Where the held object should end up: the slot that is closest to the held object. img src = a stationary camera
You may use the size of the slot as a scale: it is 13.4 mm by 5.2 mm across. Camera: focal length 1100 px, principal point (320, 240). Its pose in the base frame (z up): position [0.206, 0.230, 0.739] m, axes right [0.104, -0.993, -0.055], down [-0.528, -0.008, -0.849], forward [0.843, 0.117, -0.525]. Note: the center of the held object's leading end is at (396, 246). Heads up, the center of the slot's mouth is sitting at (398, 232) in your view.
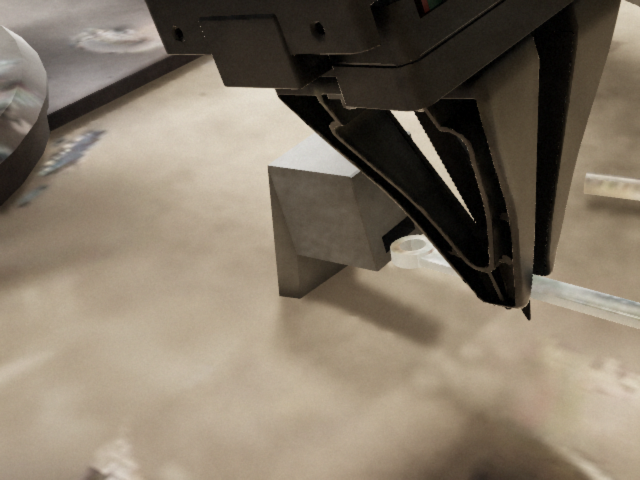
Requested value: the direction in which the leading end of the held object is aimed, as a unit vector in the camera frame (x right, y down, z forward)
[-0.71, -0.20, 0.68]
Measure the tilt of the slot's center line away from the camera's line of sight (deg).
50°
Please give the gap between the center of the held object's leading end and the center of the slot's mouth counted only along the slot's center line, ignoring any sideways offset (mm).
4 mm
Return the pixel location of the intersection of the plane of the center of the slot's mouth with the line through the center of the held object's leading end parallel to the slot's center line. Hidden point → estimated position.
(386, 244)
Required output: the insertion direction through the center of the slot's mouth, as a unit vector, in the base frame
[0.58, 0.79, -0.20]
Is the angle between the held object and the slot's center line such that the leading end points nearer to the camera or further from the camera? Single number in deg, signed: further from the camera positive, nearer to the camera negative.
-1
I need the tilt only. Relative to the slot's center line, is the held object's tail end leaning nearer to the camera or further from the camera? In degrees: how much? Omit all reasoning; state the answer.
Further, 1°
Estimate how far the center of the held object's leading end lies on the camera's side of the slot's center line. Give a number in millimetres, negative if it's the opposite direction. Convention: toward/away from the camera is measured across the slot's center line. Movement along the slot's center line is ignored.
4
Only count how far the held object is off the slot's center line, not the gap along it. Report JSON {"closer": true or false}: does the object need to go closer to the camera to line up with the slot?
{"closer": false}
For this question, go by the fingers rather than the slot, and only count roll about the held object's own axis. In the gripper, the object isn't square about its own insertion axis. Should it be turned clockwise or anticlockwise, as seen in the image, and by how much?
anticlockwise, 9°
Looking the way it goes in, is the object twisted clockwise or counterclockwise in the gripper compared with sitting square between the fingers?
It's twisted clockwise in the gripper.
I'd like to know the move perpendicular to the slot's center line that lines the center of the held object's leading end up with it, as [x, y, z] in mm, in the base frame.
[4.8, -3.3, 1.0]
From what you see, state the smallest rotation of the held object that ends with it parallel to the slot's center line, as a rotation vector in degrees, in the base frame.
[-3, 2, 1]
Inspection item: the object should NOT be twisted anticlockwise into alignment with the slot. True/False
False
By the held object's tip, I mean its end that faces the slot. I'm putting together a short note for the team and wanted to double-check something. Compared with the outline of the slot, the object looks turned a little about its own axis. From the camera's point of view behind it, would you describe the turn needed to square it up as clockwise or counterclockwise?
Counterclockwise
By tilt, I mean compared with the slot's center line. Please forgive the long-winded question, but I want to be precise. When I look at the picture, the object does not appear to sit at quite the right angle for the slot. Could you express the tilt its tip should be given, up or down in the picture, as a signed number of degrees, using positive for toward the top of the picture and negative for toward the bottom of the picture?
-4°
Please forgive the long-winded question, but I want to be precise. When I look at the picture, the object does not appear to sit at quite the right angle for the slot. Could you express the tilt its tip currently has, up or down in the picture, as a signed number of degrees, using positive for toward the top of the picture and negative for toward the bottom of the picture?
+4°
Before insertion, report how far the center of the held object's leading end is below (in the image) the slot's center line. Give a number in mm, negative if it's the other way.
4
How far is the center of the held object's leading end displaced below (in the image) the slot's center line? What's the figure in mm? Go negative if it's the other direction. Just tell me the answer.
4
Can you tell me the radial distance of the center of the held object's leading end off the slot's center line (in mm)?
6 mm
